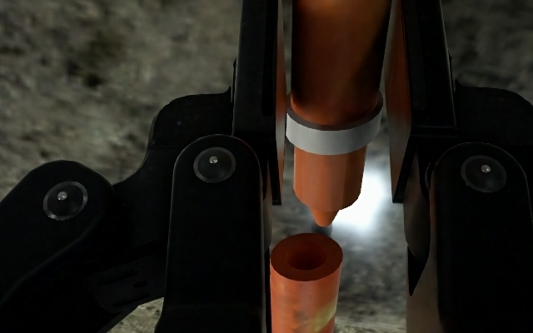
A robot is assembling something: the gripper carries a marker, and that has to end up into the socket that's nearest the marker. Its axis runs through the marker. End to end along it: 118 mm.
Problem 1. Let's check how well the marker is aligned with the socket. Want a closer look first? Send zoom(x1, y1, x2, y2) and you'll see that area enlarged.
zoom(160, 50, 430, 320)
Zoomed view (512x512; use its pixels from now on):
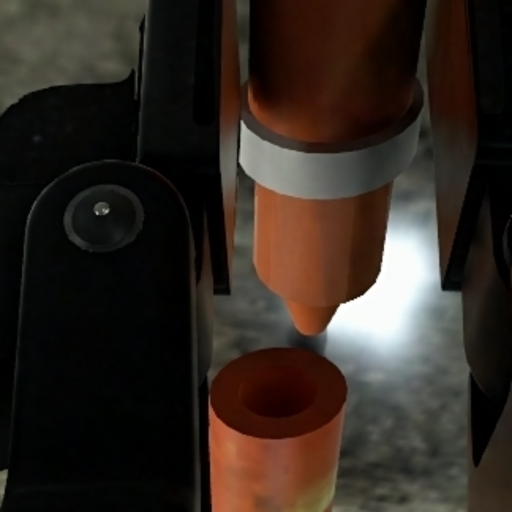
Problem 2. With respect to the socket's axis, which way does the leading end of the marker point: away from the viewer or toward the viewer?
away
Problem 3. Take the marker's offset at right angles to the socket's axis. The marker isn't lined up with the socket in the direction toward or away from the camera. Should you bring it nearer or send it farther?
Farther
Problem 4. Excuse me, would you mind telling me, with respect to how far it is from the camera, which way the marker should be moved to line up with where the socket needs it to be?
Farther from the camera
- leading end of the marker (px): (311, 324)
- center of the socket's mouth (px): (278, 391)
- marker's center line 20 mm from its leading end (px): (321, 208)
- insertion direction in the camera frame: [0.00, 0.82, 0.57]
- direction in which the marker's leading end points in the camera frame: [0.02, 0.73, 0.68]
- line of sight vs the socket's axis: 46°
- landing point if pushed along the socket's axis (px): (305, 409)
